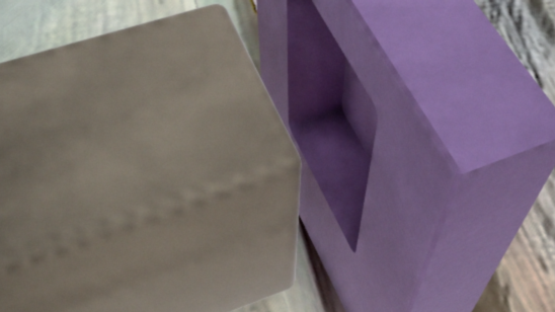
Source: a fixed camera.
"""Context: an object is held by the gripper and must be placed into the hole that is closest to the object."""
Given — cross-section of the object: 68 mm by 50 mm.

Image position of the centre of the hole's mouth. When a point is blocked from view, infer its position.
(323, 120)
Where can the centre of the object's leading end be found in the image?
(264, 156)
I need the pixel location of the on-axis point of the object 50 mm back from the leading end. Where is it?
(73, 220)
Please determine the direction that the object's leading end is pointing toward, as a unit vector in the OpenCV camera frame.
[0.92, -0.32, 0.24]
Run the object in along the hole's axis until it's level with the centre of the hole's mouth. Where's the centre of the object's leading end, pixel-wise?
(328, 134)
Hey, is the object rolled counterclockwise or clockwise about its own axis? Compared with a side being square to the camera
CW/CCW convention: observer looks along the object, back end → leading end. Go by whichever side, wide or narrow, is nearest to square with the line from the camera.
Counterclockwise
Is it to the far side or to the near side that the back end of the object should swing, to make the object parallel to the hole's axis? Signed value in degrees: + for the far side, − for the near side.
0
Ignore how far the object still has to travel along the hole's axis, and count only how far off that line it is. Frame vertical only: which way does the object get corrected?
Toward the top
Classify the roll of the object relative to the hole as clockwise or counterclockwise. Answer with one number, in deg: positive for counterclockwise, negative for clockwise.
-1
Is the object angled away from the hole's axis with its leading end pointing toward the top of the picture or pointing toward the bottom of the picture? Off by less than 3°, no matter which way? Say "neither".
neither
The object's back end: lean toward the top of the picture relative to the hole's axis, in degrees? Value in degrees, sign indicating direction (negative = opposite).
0
